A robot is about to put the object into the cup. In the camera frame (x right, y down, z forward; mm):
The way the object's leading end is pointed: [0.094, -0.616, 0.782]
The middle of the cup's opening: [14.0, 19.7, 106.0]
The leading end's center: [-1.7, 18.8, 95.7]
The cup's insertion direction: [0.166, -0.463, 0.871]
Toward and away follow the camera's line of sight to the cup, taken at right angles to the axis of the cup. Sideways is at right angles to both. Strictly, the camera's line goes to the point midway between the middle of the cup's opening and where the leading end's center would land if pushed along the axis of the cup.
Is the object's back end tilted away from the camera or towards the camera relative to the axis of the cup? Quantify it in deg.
away, 9.7°

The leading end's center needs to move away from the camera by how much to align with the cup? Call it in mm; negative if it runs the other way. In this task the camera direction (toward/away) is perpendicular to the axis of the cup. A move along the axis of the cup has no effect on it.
3.9

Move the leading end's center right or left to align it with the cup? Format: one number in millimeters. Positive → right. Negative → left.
14.6
